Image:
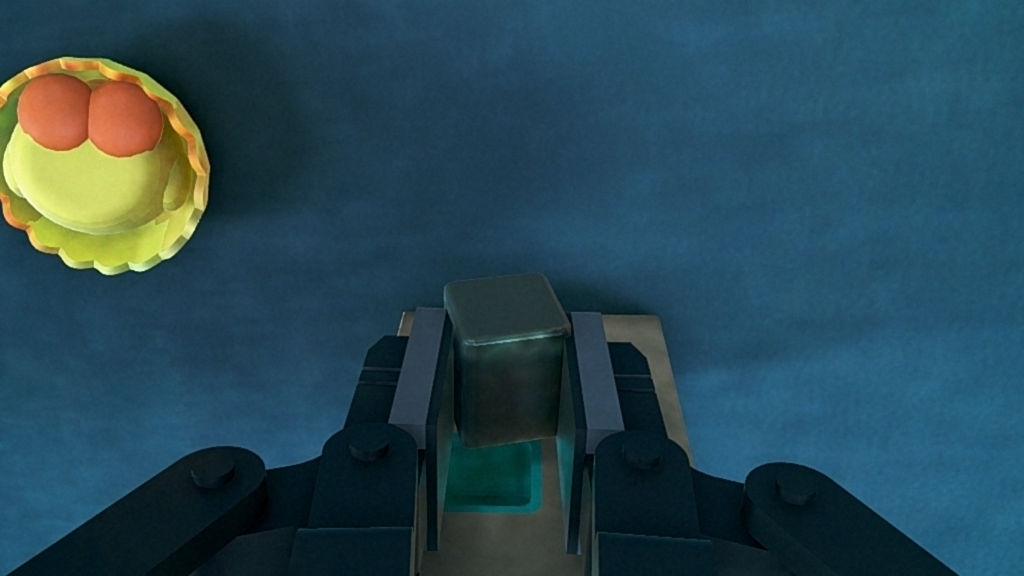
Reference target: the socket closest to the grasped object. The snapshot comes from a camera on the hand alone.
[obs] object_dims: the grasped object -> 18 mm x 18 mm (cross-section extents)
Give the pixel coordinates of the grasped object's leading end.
[502, 411]

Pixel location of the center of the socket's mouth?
[479, 470]

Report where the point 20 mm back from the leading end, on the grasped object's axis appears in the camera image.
[505, 318]

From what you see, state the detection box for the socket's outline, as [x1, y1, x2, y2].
[421, 438, 531, 506]

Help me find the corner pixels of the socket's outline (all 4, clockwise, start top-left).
[432, 438], [531, 439], [531, 506], [421, 504]

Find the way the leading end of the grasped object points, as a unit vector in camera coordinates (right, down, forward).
[-0.03, 0.84, 0.54]

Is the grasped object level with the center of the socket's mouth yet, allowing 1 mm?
no

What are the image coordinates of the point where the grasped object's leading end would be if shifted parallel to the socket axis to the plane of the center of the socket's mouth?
[502, 470]

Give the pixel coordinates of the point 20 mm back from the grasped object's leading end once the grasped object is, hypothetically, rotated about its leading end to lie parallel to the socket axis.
[502, 311]

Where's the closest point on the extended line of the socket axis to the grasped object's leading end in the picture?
[478, 411]

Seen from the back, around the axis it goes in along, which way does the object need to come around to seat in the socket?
Clockwise

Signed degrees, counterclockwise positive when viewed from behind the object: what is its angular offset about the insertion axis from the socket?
+15

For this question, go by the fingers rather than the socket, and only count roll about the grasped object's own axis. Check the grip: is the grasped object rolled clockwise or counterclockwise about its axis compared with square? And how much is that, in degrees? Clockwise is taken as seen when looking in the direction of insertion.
counterclockwise, 15°

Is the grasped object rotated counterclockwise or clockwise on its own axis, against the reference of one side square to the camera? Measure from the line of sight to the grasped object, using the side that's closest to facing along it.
counterclockwise

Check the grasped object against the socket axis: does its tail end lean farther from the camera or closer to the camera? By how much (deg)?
closer, 6°

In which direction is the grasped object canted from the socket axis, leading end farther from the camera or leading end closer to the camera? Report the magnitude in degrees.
farther, 6°
